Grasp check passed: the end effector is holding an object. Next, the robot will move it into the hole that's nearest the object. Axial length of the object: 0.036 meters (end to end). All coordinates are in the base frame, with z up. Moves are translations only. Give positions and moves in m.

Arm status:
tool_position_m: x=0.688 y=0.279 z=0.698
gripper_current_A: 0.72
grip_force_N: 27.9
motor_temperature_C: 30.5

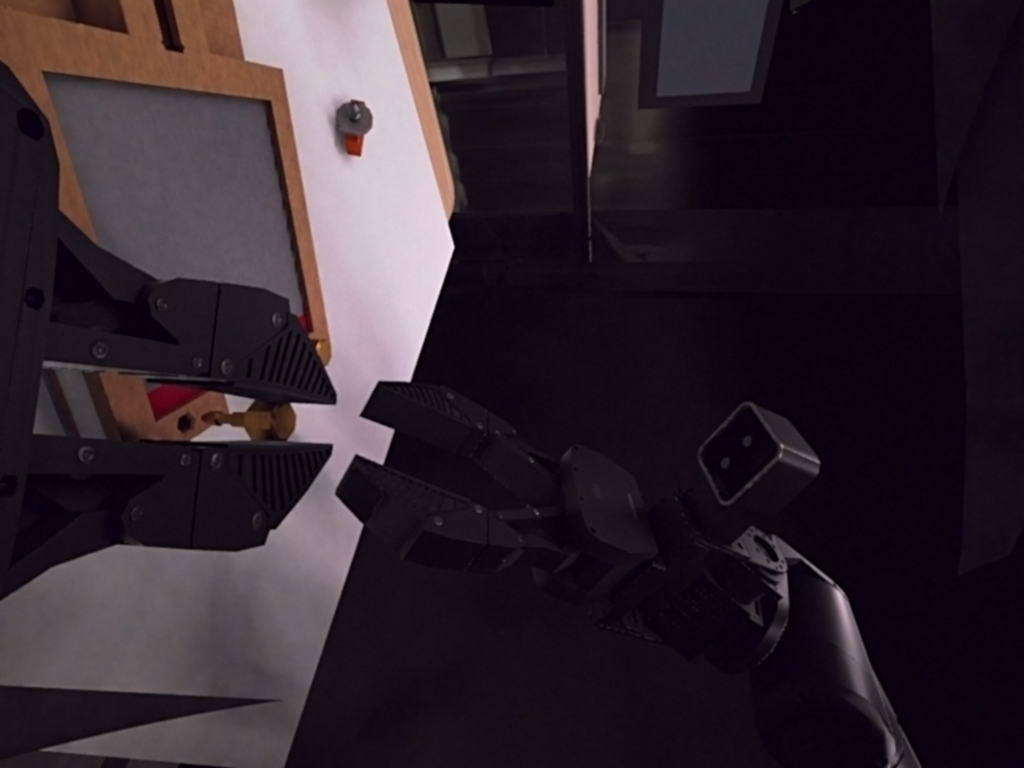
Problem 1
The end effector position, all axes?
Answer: x=0.688 y=0.279 z=0.698
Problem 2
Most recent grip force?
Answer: 27.9 N
